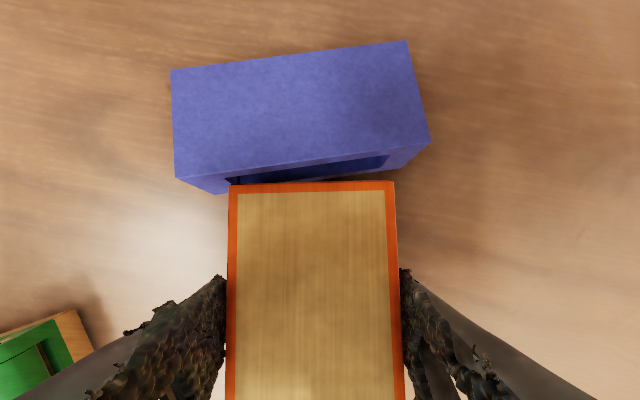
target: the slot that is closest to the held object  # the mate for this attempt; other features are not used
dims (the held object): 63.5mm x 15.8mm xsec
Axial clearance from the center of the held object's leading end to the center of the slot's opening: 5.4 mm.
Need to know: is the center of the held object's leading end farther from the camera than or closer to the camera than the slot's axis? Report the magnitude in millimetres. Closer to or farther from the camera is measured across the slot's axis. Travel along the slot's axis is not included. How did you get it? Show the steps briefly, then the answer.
Leading end at (311, 184), slot at (309, 172)
Gap along the axis ≈ 5.4 mm
Pushed straight in, it lands at (309, 172)
Its miss has a component of 0.0 px closer to the camera
Scale that way ≈ 0.7 px/mm
Offset = 0.0 / 0.7 = 0.0 mm
Final answer: 0.0 mm
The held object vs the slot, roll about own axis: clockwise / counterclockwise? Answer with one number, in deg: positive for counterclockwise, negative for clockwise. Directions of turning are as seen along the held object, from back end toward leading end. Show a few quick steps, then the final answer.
Across its leading end, its midline runs from (235, 186) to (388, 182)
Matched to the slot, that would run from (234, 186) to (388, 183)
So it's rolled about 2° counterclockwise
Final answer: 2
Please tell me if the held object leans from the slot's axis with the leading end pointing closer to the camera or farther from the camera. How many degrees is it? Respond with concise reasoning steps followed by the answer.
If it were straight, the held object would be seen about 76° from end-on
It's seen about 80° from end-on
Its back end leans 80 - 76 = 4° farther from the camera, so its leading end points closer to the camera
Final answer: 4° closer
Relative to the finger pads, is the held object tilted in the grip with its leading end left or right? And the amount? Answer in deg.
1° left
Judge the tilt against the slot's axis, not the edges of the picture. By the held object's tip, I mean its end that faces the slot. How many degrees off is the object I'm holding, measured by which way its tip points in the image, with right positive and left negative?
7°
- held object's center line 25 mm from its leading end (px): (312, 246)
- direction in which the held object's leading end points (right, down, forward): [-0.02, -0.99, 0.10]
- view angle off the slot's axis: 73°
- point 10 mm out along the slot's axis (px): (312, 195)
